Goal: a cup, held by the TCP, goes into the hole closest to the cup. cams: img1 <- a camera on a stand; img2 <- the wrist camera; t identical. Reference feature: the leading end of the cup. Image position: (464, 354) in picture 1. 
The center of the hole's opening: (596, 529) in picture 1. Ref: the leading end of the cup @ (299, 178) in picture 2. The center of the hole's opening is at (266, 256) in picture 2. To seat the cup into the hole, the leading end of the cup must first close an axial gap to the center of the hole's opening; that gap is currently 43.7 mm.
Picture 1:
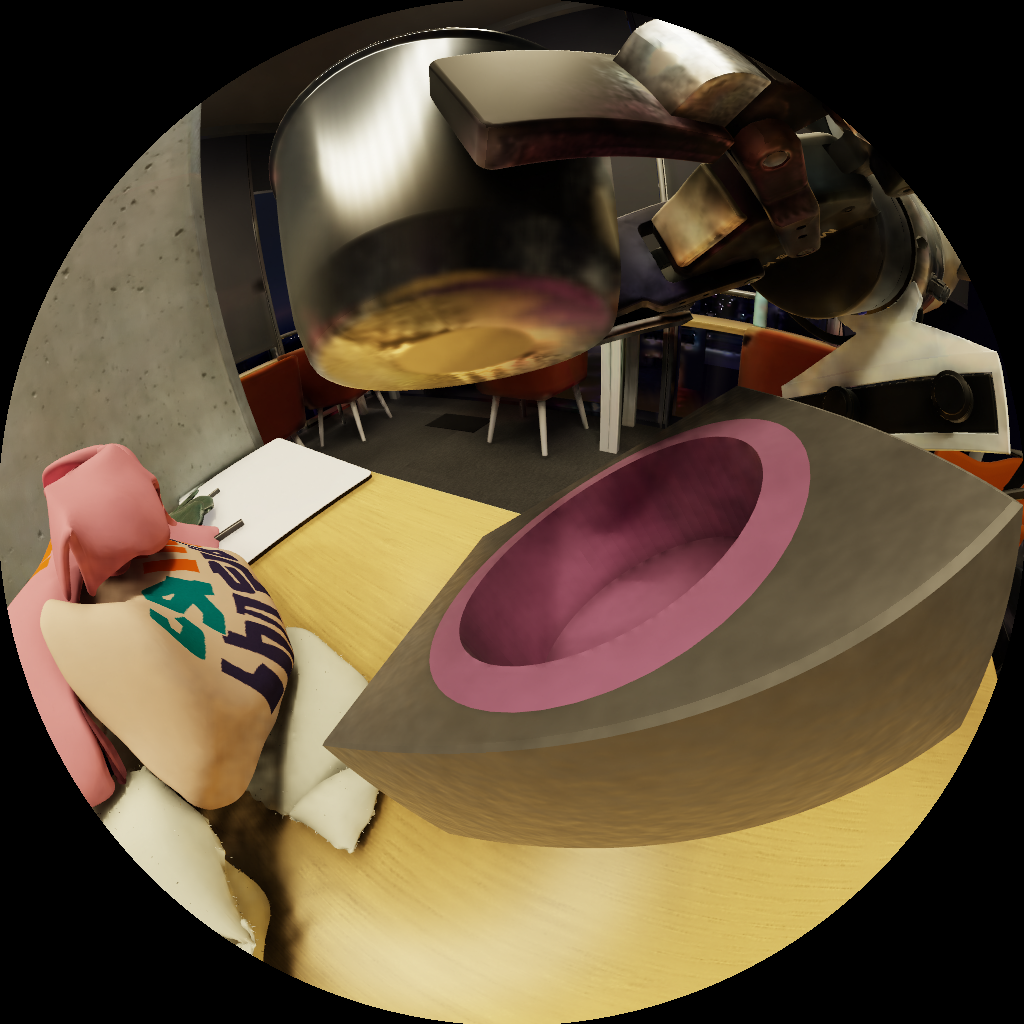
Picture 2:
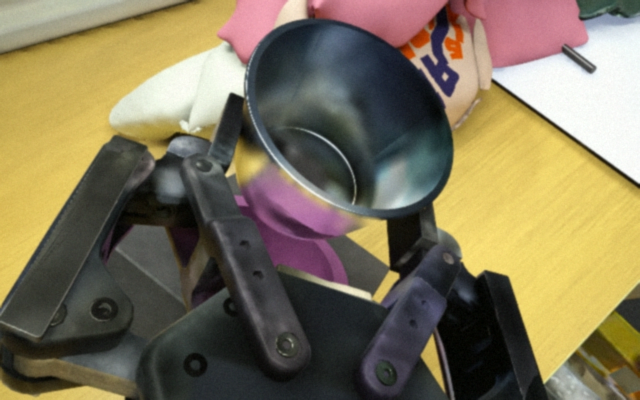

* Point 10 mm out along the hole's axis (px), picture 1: (570, 490)
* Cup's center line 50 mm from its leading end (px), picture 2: (355, 113)
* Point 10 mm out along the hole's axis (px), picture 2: (275, 240)
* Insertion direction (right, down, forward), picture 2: [-0.45, 0.75, 0.48]
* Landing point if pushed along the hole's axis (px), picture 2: (259, 251)
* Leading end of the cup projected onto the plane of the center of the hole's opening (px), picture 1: (595, 538)
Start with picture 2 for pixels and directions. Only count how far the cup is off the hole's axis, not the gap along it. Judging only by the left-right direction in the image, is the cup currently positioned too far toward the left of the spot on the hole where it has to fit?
Yes
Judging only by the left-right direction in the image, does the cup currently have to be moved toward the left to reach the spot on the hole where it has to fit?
No
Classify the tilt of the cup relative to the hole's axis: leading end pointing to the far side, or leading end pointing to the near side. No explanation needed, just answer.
Far side
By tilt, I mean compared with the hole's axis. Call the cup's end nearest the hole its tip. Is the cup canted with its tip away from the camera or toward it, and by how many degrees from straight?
Tip away from the camera, 27°
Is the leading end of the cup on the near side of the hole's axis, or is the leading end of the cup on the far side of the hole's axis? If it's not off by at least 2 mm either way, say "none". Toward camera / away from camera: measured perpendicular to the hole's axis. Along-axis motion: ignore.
none
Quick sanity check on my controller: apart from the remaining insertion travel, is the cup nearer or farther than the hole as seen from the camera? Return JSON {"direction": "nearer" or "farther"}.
{"direction": "farther"}
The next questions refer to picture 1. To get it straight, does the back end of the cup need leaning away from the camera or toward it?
Toward the camera
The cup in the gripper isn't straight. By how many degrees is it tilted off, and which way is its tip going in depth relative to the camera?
5°, tip toward the camera
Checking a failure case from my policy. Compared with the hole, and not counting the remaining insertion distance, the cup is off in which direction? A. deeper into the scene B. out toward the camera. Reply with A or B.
B
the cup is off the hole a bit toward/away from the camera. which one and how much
toward, 4 mm
